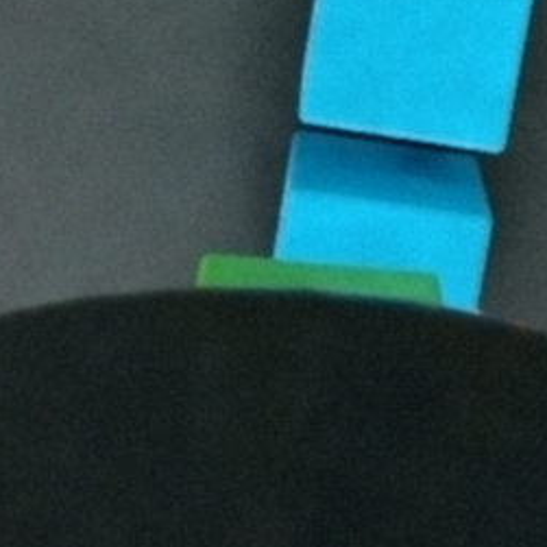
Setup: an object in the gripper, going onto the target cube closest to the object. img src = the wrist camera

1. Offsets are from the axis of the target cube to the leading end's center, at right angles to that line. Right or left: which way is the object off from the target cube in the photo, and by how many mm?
Left, 8.7 mm
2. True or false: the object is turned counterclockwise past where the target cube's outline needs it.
True
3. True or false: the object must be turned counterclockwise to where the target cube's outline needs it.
False
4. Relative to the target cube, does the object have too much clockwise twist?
No.
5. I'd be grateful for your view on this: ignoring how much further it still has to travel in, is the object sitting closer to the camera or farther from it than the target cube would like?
closer
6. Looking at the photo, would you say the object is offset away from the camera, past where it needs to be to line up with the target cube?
No
